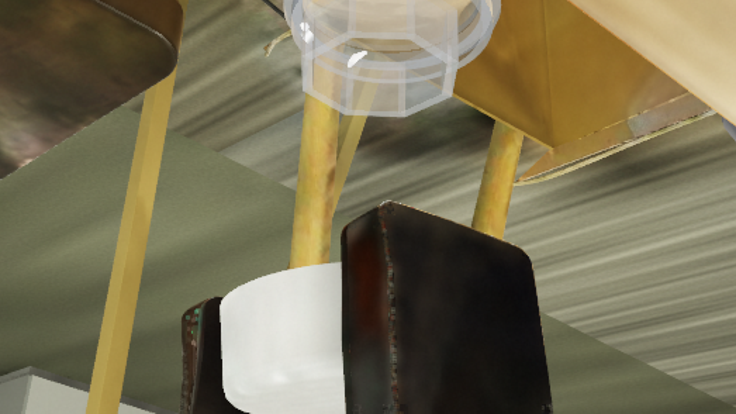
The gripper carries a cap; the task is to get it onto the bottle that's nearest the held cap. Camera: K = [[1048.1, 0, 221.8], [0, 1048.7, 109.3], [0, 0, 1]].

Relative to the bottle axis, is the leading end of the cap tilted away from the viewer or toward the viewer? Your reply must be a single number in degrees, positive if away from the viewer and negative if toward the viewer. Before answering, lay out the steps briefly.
Leading end at (331, 299)
10 mm back along its center line: (342, 383)
If it were straight, that would be at (327, 382)
The difference has a component of 2.2 px away from the viewer
At about 2.67 px/mm, that's 2.2 / 2.67 = 0.8 mm
Its rear end leans asin(0.8 / 10) = 5° that way, so its leading end points toward the viewer
So: -5

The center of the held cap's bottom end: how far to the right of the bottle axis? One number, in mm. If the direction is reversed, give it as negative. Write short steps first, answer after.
Leading end at (331, 299), bottle at (378, 77)
Gap along the axis ≈ 31.8 mm
Pushed straight on, it lands at (342, 74)
Its miss has a component of 36.1 px to the left
Scale that way ≈ 7.53 px/mm
Offset = 36.1 / 7.53 = 4.8 mm
So: -4.8

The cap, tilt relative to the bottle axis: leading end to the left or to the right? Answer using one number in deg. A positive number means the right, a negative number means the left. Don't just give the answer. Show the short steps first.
Leading end at (331, 299)
10 mm back along its center line: (342, 383)
If it were straight, that would be at (327, 382)
The difference has a component of 15.2 px to the right
At about 8.85 px/mm, that's 15.2 / 8.85 = 1.7 mm
Its rear end leans asin(1.7 / 10) = 10° that way, so its leading end points to the left
So: -10

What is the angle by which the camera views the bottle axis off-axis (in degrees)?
57

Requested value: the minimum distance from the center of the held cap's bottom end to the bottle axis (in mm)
4.8
